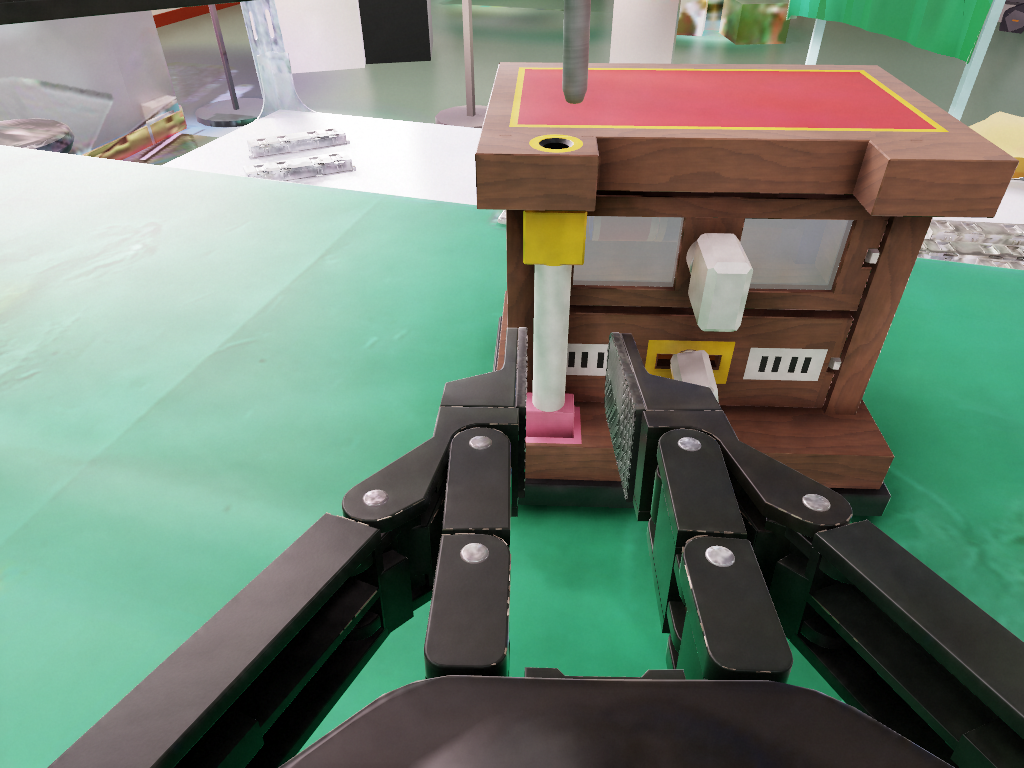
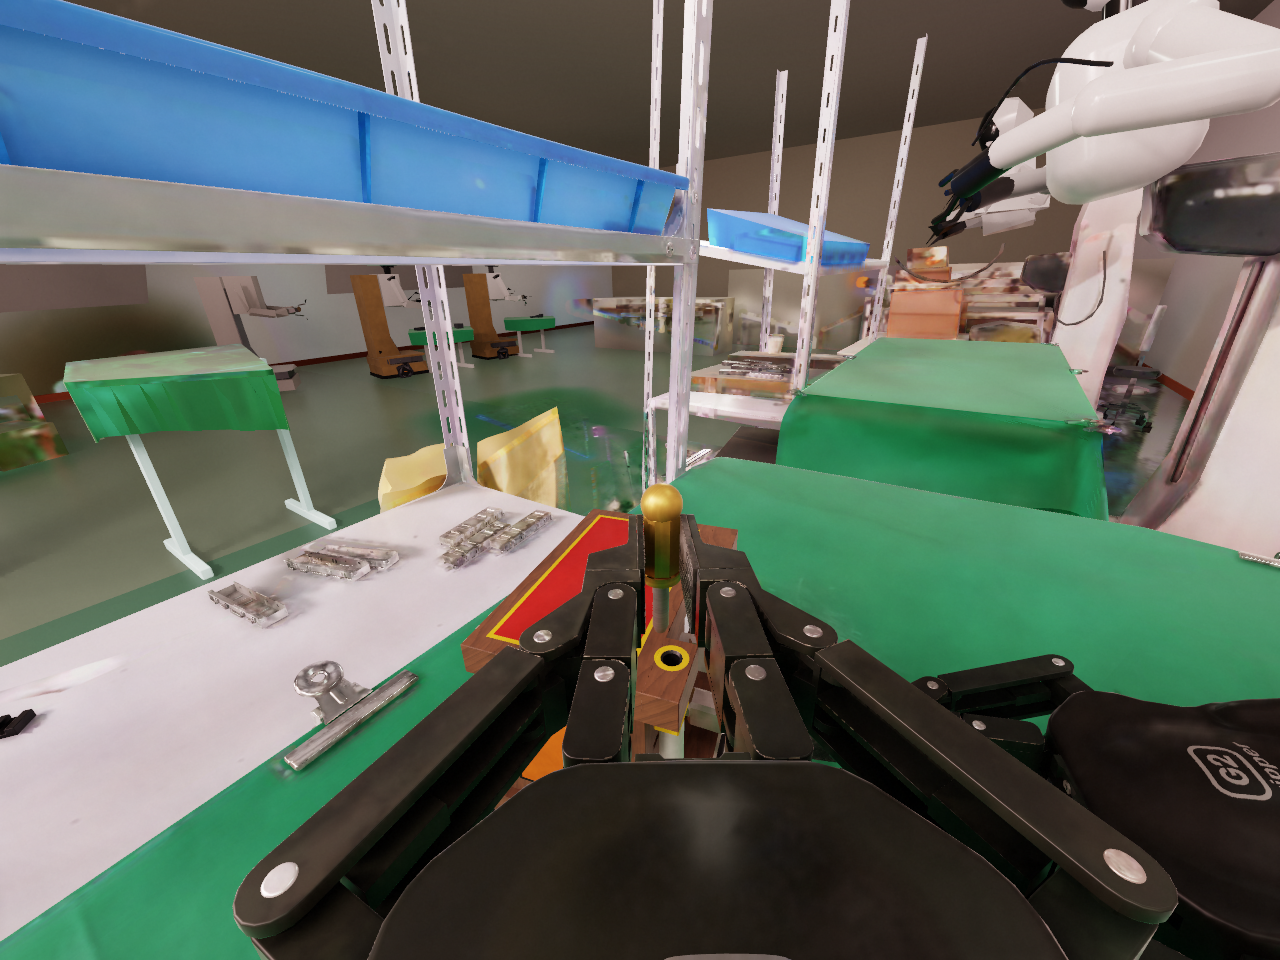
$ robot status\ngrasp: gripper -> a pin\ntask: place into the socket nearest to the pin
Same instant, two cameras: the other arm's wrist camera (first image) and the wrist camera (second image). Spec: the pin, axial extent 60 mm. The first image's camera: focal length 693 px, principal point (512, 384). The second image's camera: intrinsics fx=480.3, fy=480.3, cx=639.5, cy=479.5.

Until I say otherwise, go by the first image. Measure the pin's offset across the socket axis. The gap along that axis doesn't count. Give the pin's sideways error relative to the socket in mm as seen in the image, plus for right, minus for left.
+4.0 mm
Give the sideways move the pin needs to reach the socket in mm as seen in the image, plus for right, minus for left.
-4.0 mm
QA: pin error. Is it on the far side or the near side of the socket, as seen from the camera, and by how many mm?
Far side, 5.7 mm
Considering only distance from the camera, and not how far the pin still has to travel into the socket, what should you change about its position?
Move it closer to the camera
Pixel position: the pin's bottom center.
(574, 101)
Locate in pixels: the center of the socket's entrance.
(556, 143)
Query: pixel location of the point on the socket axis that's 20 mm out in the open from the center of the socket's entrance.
(559, 53)
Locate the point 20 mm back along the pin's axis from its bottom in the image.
(577, 8)
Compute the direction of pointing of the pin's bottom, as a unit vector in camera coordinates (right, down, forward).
[0.03, 0.78, 0.62]
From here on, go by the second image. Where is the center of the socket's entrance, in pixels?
(671, 657)
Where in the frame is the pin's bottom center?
(660, 629)
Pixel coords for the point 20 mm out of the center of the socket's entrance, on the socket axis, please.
(671, 614)
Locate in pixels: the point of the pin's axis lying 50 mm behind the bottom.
(661, 512)
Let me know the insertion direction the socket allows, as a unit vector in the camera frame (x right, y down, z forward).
[0.02, 0.92, 0.39]
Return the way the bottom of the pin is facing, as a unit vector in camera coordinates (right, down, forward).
[0.01, 0.91, 0.42]
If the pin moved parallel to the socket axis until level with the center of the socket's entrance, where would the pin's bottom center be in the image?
(660, 646)
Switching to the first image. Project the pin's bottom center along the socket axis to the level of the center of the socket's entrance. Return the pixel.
(572, 135)
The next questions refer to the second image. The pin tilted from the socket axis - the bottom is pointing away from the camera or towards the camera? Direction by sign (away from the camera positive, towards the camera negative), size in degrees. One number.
1
